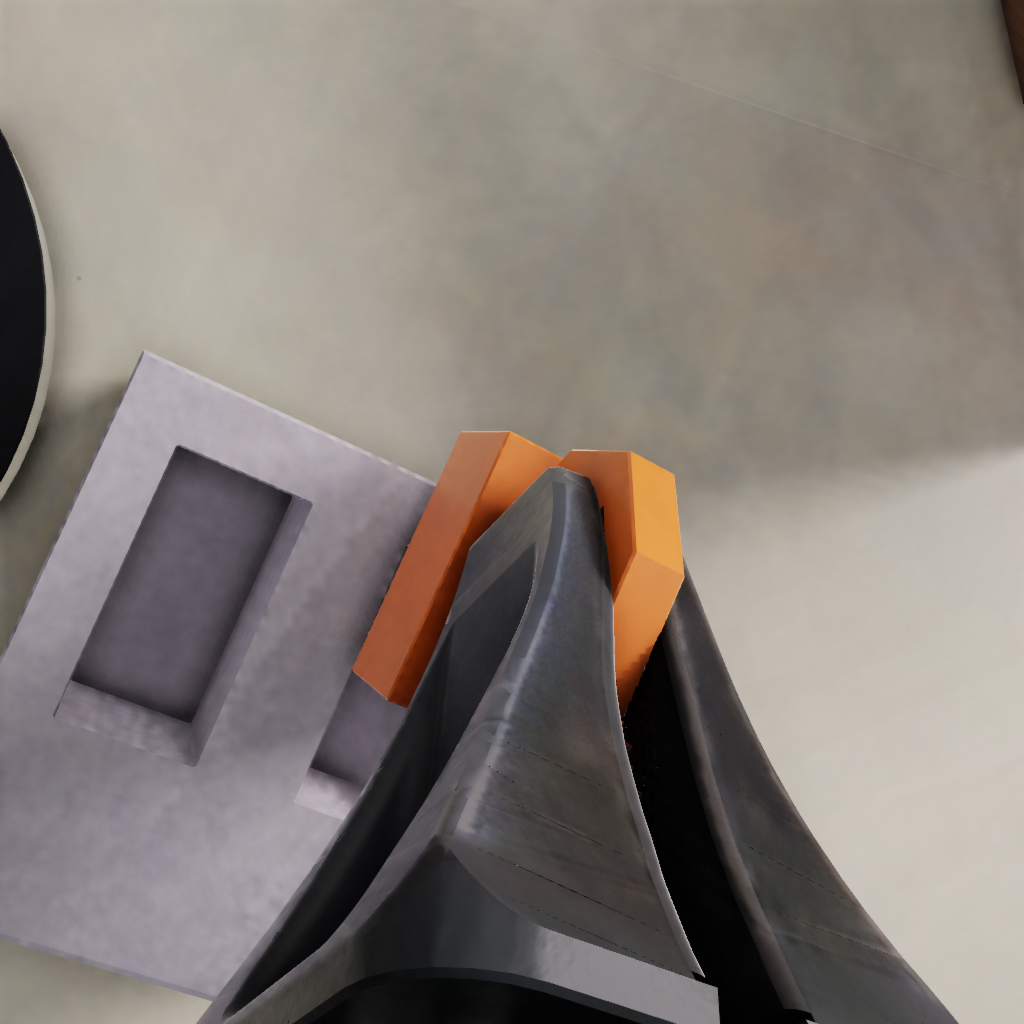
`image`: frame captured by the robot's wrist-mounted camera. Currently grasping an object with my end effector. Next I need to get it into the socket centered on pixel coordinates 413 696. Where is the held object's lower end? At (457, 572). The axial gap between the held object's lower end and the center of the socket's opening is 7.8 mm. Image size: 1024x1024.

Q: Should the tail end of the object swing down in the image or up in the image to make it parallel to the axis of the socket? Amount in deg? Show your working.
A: Leading end at (457, 572)
50 mm back along its center line: (594, 621)
If it were straight, that would be at (565, 616)
The difference has a component of 6.3 px down in the image
At about 8.75 px/mm, that's 6.3 / 8.75 = 0.7 mm
Its tail end leans asin(0.7 / 50) = 1° that way, so its leading end points up in the image
Answer: 1° up

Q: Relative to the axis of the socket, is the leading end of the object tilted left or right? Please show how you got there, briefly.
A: Leading end at (457, 572)
50 mm back along its center line: (594, 621)
If it were straight, that would be at (565, 616)
The difference has a component of 29.6 px right
At about 8.28 px/mm, that's 29.6 / 8.28 = 3.6 mm
Its tail end leans asin(3.6 / 50) = 4° that way, so its leading end points left
Answer: left

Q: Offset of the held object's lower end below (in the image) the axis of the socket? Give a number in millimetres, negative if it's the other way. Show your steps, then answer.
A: Leading end at (457, 572), socket at (413, 696)
Gap along the axis ≈ 7.8 mm
Pushed straight in, it lands at (445, 567)
Its miss has a component of 127.6 px up in the image
Scale that way ≈ 6.17 px/mm
Offset = 127.6 / 6.17 = 20.7 mm
Answer: -20.7

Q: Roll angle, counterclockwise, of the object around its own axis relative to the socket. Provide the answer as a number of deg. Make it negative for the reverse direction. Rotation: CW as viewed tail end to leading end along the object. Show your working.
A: Across its leading end, its midline runs from (403, 692) to (510, 455)
Matched to the socket, that would run from (405, 693) to (507, 454)
So it's rolled about 1° clockwise
Answer: -1

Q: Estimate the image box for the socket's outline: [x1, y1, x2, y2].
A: [293, 543, 528, 847]

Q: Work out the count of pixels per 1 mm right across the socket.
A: 6.1

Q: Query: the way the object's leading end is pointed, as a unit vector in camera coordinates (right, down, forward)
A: [-0.36, -0.06, 0.93]
